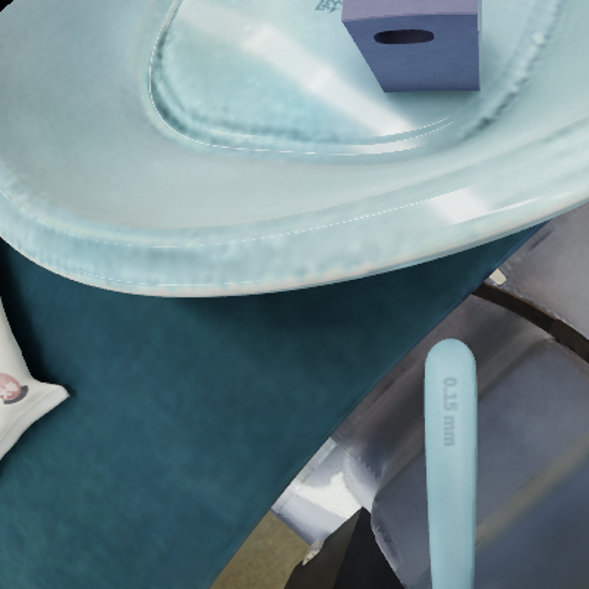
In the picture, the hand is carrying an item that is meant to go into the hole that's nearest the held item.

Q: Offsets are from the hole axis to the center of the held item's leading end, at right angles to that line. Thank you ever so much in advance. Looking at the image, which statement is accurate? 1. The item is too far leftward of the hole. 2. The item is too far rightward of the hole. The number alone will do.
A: 2
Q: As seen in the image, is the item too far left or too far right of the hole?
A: Too far right
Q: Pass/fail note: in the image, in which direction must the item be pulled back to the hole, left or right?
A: Left
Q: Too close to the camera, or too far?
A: Too far.
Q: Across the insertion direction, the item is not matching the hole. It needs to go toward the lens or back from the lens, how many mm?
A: Toward the lens, 4 mm.
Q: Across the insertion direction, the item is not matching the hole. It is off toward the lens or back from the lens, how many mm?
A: Back from the lens, 4 mm.
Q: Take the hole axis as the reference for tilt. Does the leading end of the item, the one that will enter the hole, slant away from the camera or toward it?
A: away
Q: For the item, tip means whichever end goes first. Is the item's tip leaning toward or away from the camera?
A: It's leaning away from the camera.
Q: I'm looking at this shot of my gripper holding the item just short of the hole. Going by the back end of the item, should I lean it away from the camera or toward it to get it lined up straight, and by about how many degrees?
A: Away from the camera, 14°
